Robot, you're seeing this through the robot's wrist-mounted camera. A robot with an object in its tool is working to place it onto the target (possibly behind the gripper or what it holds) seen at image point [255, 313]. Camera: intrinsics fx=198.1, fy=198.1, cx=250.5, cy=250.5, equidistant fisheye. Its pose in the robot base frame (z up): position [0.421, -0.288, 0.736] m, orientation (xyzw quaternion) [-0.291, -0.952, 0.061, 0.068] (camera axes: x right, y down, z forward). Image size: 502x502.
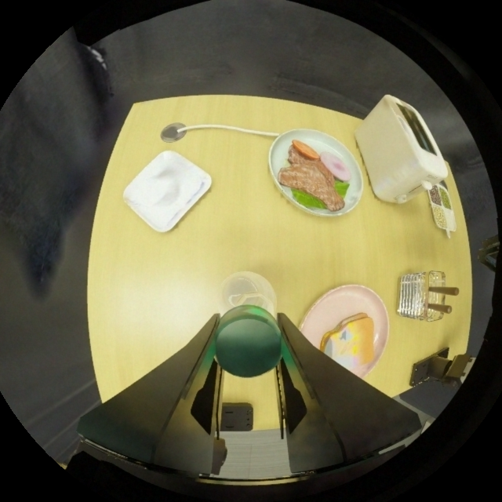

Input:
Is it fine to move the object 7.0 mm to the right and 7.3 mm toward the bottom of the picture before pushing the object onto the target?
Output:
Not yet. That move goes the wrong way. Tilt the object's rear end 3.6° to the right and 4.2° toward the top of the picture, pivoting on its leading end. Shift the object 7.0 mm to the right and 7.3 mm toward the top of the picture. Then push it straight on.

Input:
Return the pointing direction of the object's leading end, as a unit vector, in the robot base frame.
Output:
[-0.09, -0.03, -1.00]

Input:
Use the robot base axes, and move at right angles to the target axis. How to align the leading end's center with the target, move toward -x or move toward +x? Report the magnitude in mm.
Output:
-x, 9.9 mm

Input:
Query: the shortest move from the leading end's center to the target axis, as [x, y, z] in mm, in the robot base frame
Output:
[-9.9, -2.1, 0.0]

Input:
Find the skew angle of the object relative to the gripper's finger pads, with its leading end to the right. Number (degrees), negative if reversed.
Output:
-0.9

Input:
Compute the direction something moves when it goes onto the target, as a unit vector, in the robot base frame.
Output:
[0.00, 0.00, -1.00]

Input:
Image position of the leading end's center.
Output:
(247, 335)

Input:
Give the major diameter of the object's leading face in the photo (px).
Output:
64 px

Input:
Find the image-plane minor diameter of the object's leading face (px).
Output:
58 px

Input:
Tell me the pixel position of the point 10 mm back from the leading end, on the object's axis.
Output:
(248, 342)

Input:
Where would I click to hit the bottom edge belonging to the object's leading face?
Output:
(247, 363)

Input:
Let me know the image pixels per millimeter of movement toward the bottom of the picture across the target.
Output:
1.6

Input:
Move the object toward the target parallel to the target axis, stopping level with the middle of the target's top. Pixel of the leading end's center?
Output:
(244, 324)

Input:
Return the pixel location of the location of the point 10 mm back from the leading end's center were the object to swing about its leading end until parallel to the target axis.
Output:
(249, 341)
